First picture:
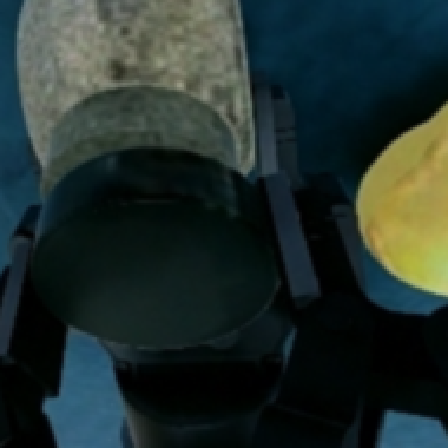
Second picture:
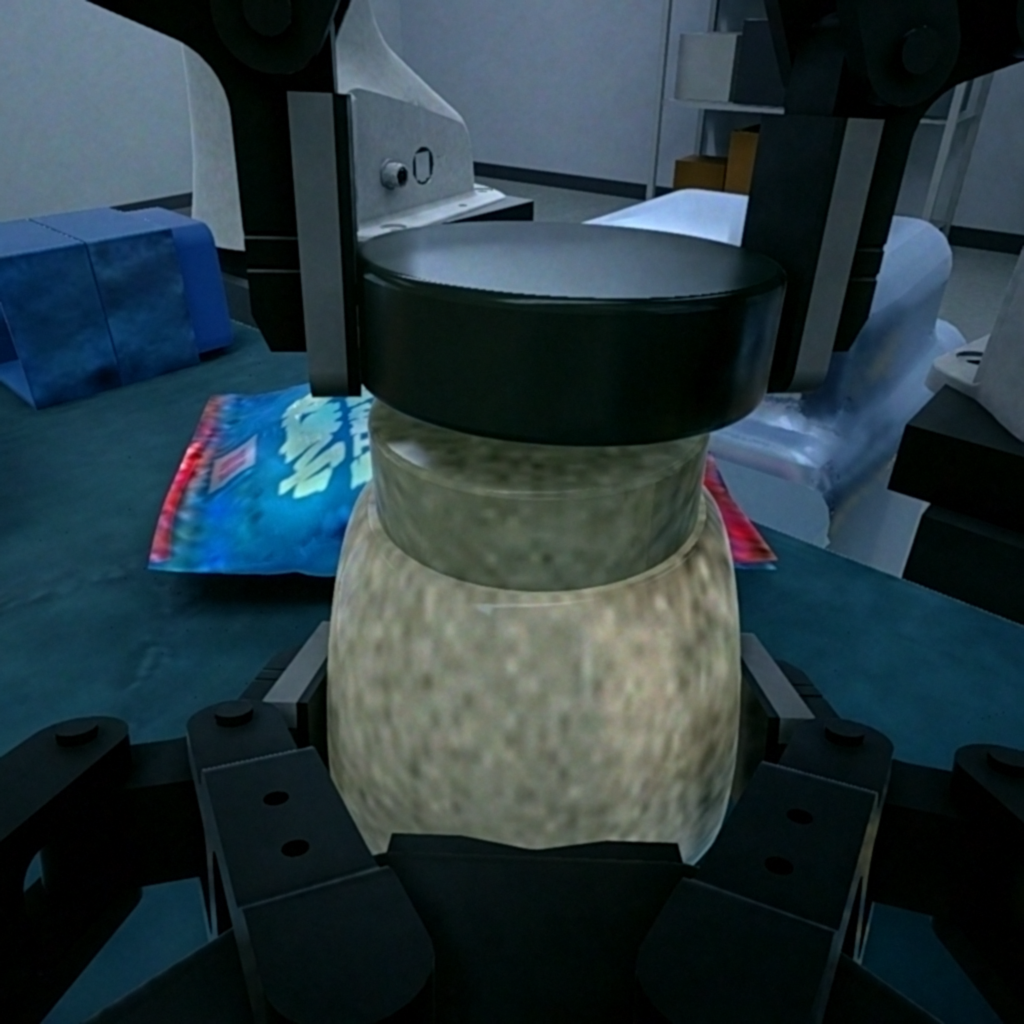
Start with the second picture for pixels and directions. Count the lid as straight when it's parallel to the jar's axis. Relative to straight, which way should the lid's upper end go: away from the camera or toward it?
Its upper end should go toward the camera.

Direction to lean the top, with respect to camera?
Toward the camera.

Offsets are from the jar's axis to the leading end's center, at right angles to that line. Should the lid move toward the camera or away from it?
away

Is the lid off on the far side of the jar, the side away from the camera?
No

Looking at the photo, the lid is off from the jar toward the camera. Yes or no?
Yes

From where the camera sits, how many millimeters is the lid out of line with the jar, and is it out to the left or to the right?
3.1 mm, to the right

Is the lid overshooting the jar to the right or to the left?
right

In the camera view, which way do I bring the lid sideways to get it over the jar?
To the left

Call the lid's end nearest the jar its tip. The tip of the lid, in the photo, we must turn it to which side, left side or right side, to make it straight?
right
